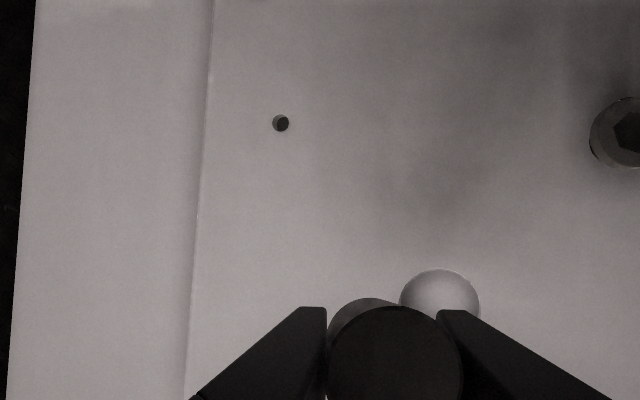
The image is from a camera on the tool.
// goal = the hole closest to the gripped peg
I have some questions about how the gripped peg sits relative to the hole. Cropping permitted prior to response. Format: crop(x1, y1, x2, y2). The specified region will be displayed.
crop(200, 60, 540, 400)
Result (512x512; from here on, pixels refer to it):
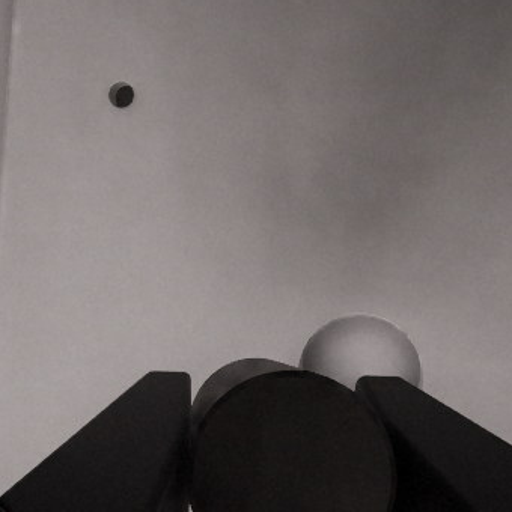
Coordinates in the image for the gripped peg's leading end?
(256, 425)
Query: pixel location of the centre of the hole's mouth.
(360, 375)
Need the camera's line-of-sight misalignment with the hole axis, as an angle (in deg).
8 degrees
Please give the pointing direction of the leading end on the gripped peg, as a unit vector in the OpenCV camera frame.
[0.01, 0.11, 0.99]
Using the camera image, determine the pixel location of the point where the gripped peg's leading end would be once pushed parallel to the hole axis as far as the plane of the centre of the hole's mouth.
(273, 393)
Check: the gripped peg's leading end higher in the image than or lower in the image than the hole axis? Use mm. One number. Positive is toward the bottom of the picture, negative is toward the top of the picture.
2.8
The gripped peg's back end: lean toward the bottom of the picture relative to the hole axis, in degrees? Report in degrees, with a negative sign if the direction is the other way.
-6
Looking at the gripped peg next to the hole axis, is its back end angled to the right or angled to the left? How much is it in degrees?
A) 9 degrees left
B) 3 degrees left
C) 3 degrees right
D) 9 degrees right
D
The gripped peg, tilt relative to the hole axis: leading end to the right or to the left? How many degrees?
Left, 9 degrees
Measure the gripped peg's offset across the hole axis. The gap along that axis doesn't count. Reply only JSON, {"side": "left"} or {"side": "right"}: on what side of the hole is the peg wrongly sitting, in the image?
{"side": "left"}
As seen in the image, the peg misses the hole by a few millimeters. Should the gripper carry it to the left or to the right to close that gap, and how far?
To the right, 12.2 mm
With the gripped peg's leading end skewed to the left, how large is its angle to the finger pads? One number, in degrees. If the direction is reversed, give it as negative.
-1
